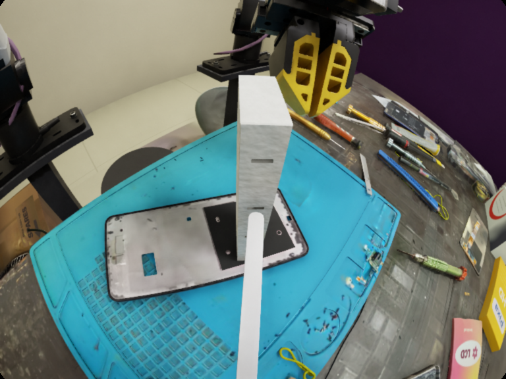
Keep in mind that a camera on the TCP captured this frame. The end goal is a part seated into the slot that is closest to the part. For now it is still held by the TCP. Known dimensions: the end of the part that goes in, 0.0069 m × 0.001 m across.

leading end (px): (256, 212)
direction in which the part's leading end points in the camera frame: [0.05, -0.81, 0.58]
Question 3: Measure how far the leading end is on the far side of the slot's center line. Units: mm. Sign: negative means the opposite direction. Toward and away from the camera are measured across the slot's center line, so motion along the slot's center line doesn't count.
-3.8
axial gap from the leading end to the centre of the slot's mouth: 4.5 mm
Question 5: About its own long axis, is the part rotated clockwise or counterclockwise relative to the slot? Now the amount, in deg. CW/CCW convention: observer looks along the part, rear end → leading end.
Hard to tell from this view: somewhere between 14 degrees clockwise and 16 degrees counterclockwise. A closer look or another angle would help.
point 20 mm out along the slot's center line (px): (259, 248)
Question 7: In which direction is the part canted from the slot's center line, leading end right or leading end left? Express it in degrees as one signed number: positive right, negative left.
7
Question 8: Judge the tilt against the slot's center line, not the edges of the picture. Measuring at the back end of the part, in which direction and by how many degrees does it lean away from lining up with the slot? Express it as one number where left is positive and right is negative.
+7°
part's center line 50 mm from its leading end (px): (249, 333)
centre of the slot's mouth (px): (255, 208)
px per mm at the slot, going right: 2.2
